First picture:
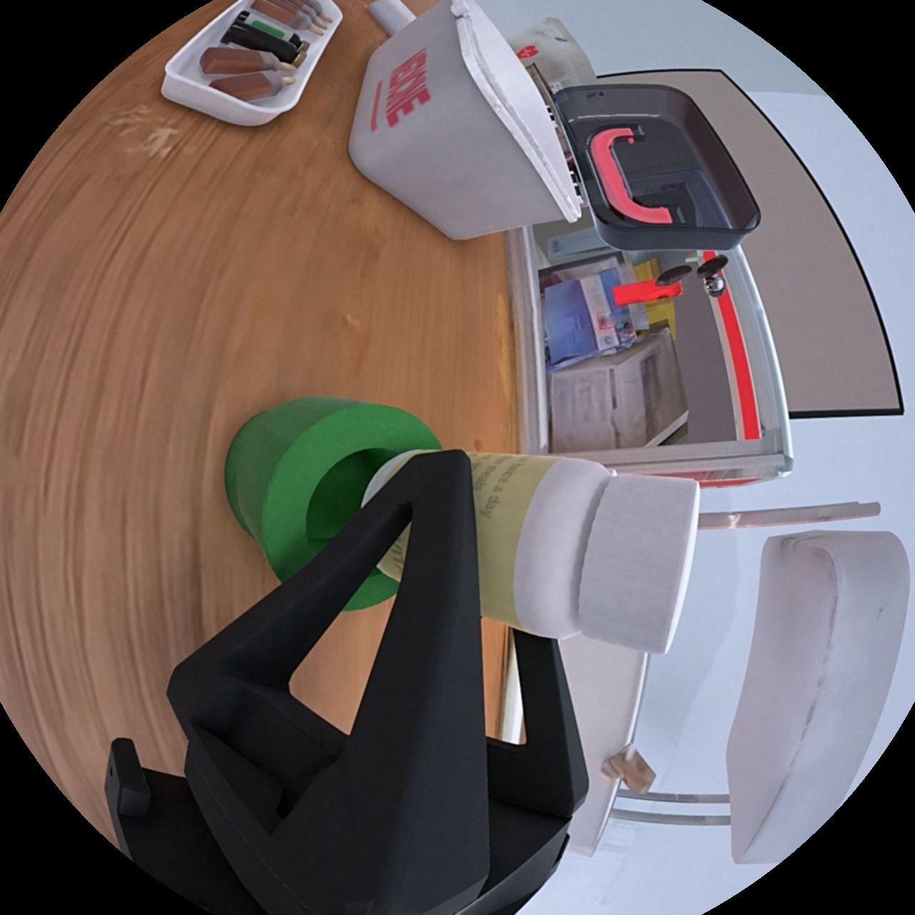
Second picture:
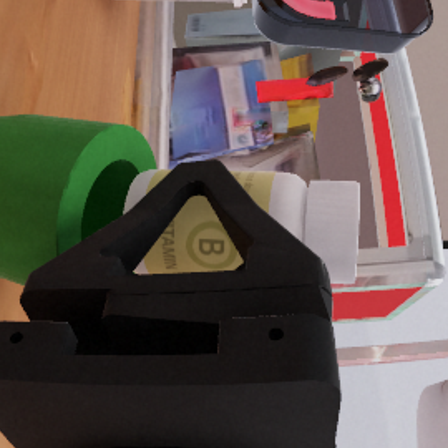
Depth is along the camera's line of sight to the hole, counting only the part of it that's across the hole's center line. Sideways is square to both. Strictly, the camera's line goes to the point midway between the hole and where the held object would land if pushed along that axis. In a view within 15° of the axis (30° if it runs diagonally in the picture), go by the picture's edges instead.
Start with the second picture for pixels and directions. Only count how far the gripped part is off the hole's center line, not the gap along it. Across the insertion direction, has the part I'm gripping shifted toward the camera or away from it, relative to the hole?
It has shifted away from the camera.

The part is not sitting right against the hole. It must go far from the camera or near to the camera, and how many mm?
Near to the camera, by 10.4 mm.

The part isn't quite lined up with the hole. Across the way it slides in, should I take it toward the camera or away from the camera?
toward

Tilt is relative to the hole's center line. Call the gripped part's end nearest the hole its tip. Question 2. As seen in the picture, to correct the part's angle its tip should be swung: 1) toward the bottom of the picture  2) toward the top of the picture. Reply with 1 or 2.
2

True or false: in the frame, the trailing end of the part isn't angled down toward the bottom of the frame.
True

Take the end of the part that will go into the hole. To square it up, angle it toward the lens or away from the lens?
Away from the lens

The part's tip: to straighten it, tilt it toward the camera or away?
Away, by 6°.
